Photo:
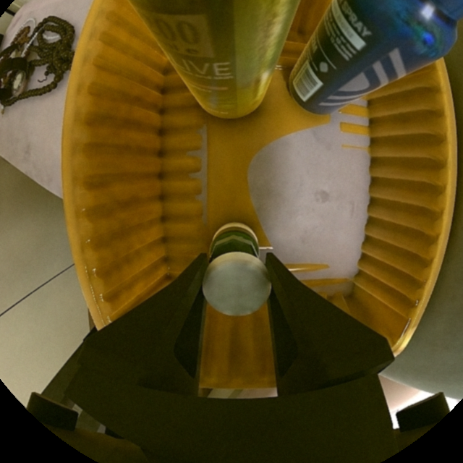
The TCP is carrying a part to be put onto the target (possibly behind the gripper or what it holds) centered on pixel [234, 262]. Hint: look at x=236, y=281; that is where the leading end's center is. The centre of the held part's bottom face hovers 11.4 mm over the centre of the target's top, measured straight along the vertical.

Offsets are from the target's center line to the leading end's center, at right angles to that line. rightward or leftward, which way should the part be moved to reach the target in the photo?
leftward
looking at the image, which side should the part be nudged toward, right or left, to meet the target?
left
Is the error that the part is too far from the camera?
Yes
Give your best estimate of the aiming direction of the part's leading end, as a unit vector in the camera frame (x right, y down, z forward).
[0.00, -0.13, 0.99]
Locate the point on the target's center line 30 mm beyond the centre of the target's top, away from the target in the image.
x=232, y=292
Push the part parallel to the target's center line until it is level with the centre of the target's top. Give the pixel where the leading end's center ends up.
x=237, y=270
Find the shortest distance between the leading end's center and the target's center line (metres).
0.0057 m
